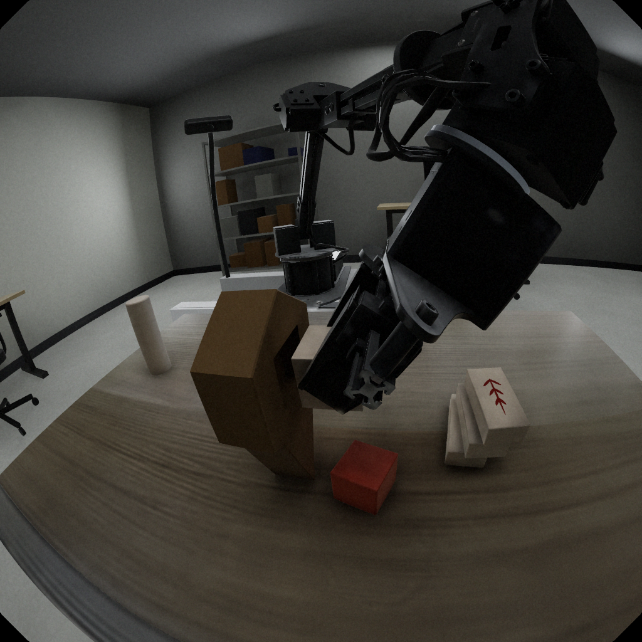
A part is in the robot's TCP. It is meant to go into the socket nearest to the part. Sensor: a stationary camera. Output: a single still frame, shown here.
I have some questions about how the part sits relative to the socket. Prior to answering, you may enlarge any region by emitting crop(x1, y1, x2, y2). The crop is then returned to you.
crop(210, 280, 380, 450)
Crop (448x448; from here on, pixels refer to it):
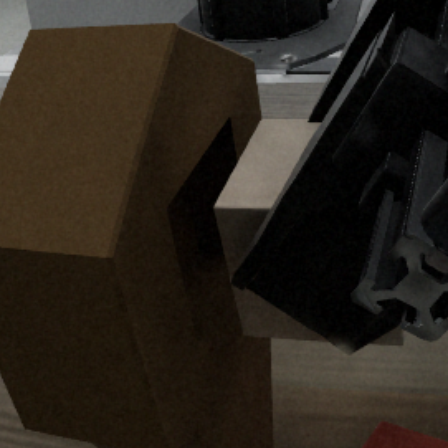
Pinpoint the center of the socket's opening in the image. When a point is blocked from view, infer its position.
(216, 236)
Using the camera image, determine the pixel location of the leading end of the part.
(252, 225)
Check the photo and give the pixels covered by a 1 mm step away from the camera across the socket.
2.0
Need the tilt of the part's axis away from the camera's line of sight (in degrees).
71°
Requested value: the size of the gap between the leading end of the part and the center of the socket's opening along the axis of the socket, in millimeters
4.8 mm
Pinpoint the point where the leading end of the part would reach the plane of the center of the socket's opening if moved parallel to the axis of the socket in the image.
(226, 224)
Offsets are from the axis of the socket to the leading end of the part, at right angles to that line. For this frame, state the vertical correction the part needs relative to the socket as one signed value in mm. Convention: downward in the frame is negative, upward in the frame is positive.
-2.3 mm
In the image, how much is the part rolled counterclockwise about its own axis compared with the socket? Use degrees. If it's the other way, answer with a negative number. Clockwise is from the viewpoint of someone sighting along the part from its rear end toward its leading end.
3
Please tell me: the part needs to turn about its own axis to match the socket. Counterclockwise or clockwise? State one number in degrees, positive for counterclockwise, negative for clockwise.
-3
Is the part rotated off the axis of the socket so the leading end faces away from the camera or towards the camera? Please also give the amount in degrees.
away, 1°
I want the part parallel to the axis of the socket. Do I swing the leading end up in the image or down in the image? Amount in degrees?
0°
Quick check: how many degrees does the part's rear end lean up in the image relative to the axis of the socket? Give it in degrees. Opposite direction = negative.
0
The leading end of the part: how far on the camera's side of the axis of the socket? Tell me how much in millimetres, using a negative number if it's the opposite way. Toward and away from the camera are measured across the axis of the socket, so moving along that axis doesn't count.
-5.4
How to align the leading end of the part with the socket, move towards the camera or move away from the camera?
towards
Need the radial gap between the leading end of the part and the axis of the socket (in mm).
5.9 mm
